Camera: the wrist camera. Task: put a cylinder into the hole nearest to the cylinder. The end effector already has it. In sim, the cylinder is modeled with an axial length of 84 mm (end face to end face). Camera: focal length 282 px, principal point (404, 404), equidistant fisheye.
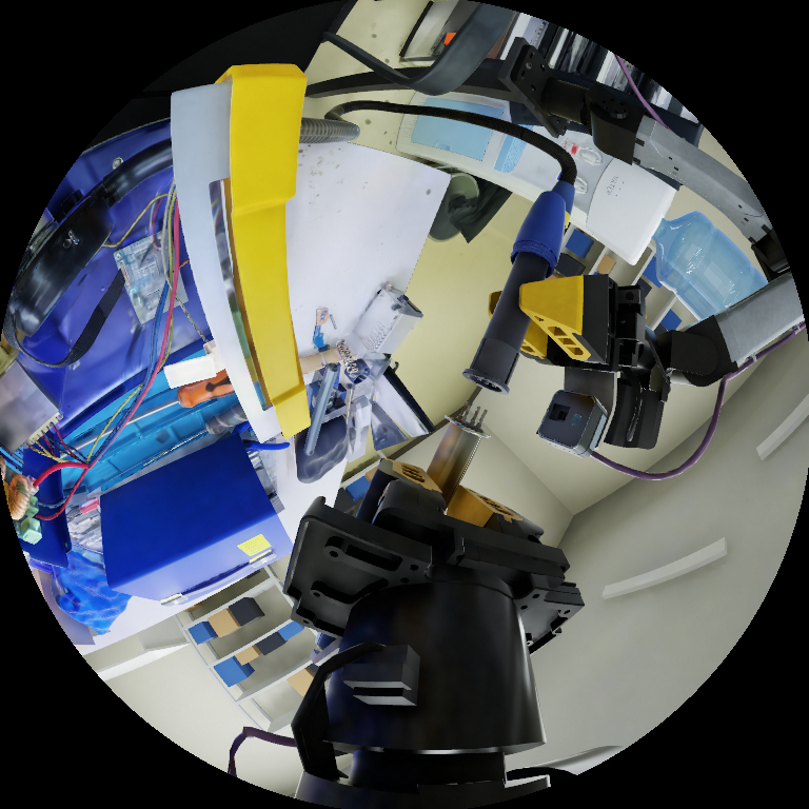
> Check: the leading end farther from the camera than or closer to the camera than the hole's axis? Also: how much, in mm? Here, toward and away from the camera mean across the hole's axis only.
Can't tell exactly from this view: probably between 10 mm closer and 4 mm farther. I'd look again from closer, or from another side.

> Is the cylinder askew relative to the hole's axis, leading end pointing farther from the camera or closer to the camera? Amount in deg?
closer, 4.8°

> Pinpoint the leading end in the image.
(477, 405)

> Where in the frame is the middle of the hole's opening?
(485, 384)

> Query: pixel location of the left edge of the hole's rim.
(468, 376)

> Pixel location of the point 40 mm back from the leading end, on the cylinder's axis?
(447, 468)

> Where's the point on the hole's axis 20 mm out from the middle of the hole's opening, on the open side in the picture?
(471, 415)

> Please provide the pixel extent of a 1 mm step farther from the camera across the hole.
0.3

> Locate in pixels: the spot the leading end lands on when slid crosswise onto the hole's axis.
(475, 405)

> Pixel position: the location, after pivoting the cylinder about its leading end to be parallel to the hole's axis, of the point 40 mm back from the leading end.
(447, 469)

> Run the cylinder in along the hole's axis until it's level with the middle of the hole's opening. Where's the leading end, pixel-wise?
(487, 383)
